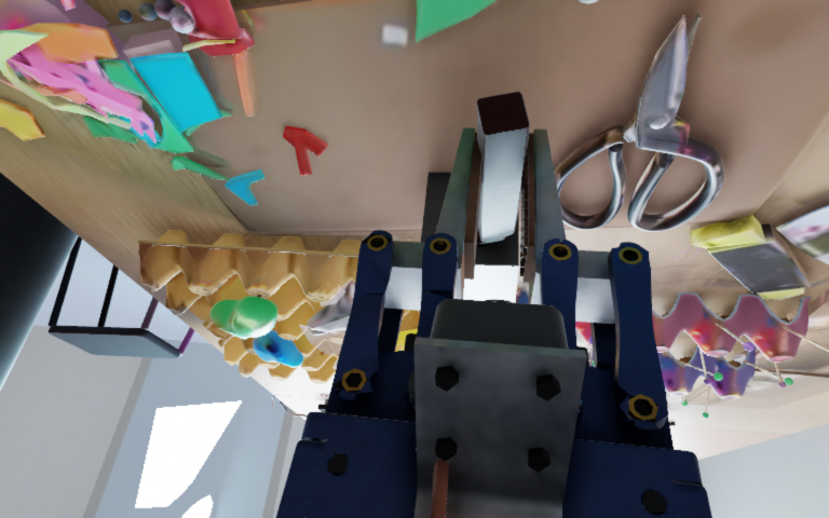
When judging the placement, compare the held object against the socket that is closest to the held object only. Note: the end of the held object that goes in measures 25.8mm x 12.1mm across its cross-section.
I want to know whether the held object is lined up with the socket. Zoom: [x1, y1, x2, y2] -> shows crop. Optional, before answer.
[360, 80, 580, 300]
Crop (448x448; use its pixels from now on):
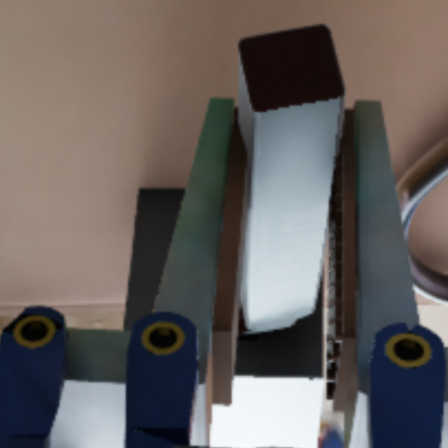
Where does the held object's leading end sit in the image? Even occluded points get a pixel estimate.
(262, 311)
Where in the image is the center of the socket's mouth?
(206, 316)
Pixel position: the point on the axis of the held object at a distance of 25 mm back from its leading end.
(263, 283)
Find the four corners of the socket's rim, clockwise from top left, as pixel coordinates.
(155, 291), (260, 293), (259, 341), (151, 339)
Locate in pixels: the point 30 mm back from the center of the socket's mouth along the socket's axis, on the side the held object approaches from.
(200, 252)
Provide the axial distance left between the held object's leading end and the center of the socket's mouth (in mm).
3.0 mm
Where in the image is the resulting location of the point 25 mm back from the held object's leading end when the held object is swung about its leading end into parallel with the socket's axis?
(262, 258)
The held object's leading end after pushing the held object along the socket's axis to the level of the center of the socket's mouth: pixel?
(262, 317)
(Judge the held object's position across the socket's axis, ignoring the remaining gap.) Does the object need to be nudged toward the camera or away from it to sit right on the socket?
Away from it
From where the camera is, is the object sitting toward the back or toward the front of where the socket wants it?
front
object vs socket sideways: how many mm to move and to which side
15.3 mm, left
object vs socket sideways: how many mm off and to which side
15.3 mm, right
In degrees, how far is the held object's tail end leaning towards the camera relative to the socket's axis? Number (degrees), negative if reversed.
17
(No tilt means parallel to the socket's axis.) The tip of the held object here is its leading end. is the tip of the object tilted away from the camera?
yes
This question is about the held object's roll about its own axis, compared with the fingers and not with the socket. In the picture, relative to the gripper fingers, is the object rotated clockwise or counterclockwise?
It's rotated counterclockwise.
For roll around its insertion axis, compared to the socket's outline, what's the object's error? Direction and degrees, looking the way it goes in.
Counterclockwise 13°
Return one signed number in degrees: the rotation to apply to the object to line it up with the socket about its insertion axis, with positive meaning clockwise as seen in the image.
13
